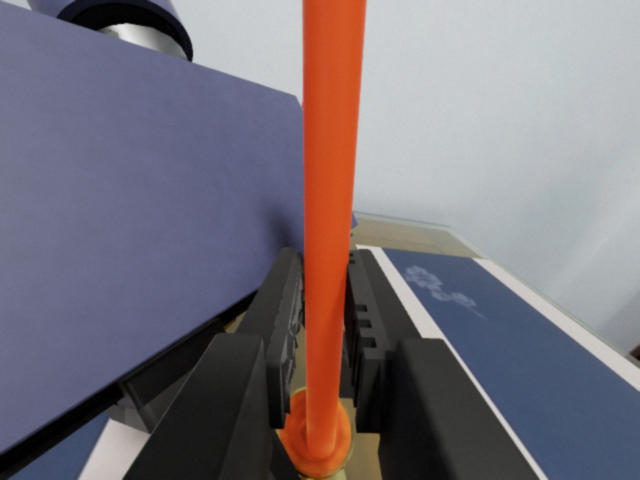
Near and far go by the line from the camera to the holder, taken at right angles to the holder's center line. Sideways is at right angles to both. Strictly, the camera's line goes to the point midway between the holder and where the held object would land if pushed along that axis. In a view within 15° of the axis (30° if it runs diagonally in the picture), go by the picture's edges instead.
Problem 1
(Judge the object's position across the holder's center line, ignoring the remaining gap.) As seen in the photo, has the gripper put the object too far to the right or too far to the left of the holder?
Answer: It has put it too far to the right.
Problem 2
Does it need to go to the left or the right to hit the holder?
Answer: left
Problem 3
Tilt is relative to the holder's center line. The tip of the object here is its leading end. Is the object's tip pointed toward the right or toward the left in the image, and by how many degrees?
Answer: Toward the right, 11°
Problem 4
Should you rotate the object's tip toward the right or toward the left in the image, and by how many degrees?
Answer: Toward the left, 11°
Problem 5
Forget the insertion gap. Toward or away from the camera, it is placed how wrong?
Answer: Too much toward the camera
